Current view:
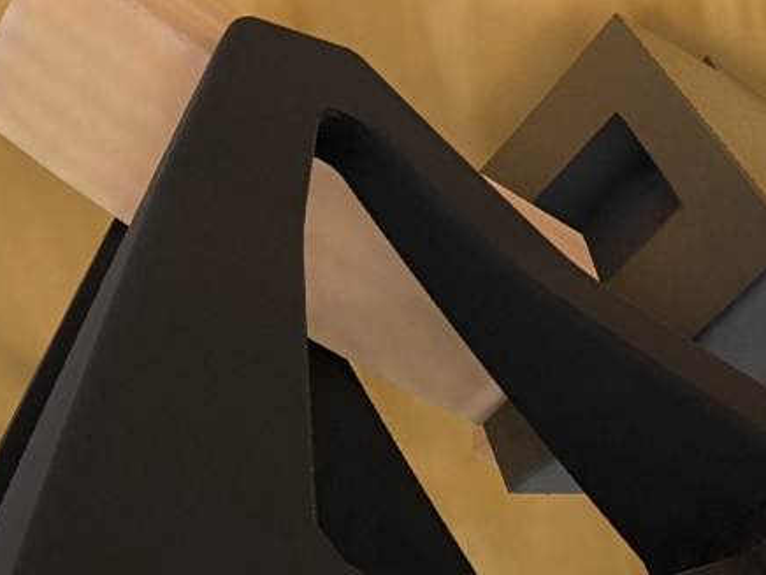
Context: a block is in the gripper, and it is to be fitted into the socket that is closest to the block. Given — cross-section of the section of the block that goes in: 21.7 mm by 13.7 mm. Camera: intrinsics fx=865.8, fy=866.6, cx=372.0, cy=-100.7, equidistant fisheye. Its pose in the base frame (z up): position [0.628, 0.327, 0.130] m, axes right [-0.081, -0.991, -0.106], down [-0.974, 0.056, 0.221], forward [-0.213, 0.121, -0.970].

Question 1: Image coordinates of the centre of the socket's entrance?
[580, 226]
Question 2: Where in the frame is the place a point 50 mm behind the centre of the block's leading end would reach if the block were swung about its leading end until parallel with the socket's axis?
[113, 218]
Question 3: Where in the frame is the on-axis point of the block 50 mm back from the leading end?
[148, 95]
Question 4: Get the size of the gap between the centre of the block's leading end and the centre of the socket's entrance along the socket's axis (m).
0.0098 m
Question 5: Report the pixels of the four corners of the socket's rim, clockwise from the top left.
[616, 108], [684, 204], [539, 343], [493, 242]
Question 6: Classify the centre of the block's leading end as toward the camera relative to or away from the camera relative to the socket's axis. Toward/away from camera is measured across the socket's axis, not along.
toward
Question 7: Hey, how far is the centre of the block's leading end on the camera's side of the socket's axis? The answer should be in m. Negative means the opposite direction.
0.0070
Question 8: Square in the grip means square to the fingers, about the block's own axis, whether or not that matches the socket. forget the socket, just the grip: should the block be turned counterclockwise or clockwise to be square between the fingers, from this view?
clockwise
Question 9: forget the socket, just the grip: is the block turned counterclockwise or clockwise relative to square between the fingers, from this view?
counterclockwise
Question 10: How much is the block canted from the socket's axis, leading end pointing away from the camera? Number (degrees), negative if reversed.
-22
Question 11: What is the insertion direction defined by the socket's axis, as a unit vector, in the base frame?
[-0.58, -0.71, -0.40]
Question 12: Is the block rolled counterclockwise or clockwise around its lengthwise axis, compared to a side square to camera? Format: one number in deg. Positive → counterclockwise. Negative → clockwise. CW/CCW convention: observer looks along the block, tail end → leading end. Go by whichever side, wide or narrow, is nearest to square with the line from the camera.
-26
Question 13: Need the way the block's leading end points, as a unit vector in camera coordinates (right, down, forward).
[0.83, 0.55, 0.00]
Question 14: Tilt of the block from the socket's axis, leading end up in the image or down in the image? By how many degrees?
down, 14°
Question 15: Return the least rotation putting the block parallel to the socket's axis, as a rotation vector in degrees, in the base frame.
[20, -16, -2]
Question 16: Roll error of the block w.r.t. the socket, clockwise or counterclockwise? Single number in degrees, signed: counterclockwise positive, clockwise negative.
8
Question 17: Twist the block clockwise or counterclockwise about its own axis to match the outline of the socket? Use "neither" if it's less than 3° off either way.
clockwise
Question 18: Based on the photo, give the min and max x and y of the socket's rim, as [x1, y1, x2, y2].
[493, 108, 684, 343]
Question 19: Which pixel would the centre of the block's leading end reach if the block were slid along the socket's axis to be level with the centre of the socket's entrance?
[590, 341]
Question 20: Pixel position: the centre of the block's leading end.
[535, 331]
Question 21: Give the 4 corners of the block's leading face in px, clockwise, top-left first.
[584, 235], [605, 294], [481, 428], [476, 360]
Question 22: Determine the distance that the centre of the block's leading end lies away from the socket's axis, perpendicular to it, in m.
0.0154 m
